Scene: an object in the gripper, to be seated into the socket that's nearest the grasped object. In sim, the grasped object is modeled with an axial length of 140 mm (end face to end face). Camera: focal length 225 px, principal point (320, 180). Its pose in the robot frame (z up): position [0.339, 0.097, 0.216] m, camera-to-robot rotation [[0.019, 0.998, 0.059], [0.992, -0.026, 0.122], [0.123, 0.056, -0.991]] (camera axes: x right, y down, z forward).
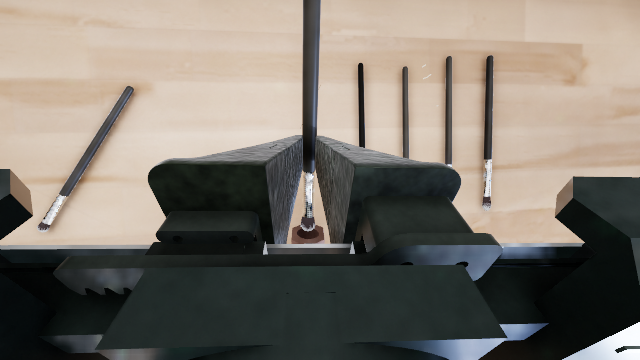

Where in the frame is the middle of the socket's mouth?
(307, 233)
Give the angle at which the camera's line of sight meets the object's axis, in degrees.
41°
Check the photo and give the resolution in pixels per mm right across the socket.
1.4
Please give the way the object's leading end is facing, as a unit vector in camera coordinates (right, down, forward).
[-0.04, 0.81, 0.59]
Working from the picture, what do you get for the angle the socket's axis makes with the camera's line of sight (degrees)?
49°
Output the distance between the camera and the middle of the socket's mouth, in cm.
16.9 cm
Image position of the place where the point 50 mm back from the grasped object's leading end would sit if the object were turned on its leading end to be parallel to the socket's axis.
(308, 167)
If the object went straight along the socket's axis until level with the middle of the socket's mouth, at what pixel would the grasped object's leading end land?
(308, 232)
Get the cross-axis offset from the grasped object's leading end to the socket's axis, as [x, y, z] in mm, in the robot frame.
[0.2, -0.1, 0.5]
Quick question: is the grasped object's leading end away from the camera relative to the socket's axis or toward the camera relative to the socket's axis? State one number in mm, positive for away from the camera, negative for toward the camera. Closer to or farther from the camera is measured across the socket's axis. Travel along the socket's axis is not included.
0.6
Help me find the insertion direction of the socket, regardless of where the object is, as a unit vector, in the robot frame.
[0.91, 0.00, -0.41]
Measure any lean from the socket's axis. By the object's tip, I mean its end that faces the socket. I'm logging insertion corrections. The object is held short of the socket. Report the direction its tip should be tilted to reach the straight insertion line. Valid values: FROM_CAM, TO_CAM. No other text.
TO_CAM
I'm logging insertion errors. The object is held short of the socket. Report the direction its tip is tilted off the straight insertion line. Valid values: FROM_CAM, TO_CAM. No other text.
FROM_CAM
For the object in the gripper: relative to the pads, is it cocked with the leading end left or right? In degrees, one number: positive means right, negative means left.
0
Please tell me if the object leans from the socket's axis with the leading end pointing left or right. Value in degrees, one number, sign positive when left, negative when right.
0
